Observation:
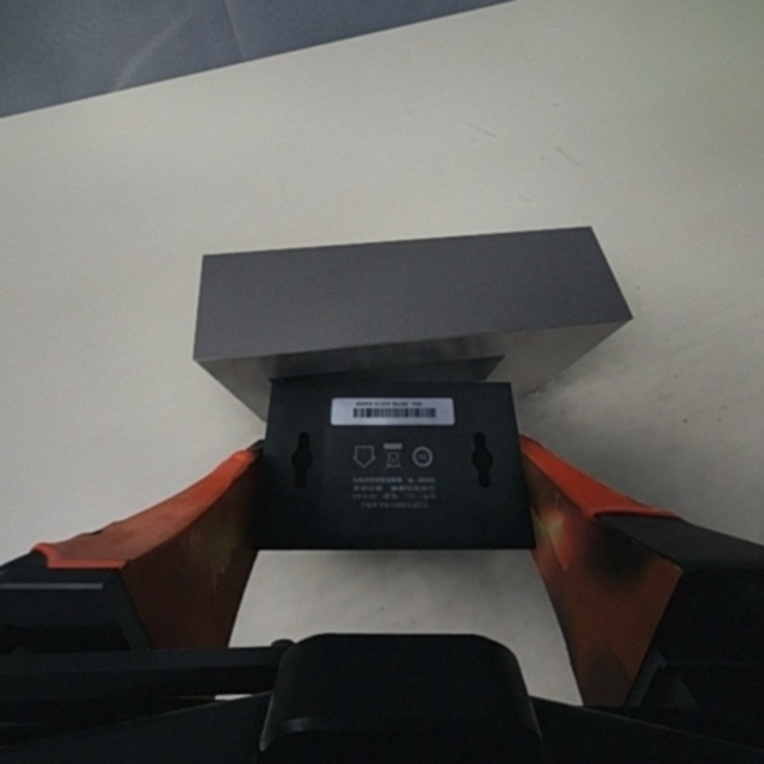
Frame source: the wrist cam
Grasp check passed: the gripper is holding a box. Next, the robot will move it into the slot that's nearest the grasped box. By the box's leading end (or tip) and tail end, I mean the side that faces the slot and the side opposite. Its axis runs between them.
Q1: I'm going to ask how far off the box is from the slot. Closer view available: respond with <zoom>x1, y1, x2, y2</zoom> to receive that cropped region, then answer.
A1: <zoom>230, 230, 640, 640</zoom>
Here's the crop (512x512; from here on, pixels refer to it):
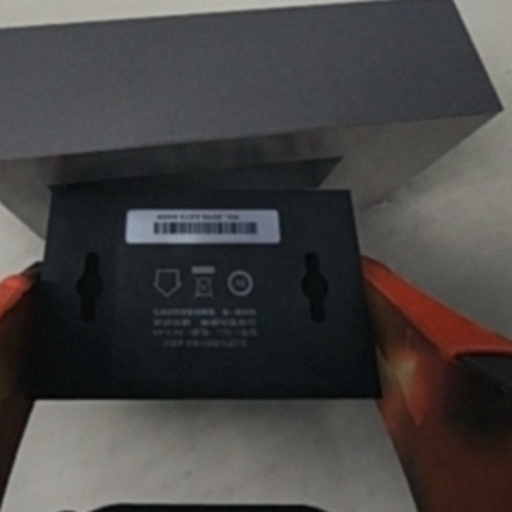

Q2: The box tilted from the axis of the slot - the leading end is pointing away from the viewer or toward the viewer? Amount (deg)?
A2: 1° away
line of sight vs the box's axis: 70°

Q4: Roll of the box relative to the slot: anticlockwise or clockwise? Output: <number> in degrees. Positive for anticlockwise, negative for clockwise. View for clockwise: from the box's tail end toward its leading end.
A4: 1
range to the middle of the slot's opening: 12.7 cm
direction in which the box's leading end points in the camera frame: [0.00, -0.93, 0.38]

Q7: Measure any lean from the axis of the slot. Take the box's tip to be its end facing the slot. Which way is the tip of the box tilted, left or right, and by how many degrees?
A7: Right, 7 degrees

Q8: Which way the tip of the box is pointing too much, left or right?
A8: It points too much to the right.
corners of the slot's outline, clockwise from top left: [46, 185], [344, 155], [318, 187], [67, 213]
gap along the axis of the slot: 5.0 mm
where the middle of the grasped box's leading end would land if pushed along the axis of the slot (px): [198, 188]
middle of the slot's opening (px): [197, 186]

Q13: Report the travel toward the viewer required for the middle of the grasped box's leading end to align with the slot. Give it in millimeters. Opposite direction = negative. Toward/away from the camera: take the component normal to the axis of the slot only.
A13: 1.7
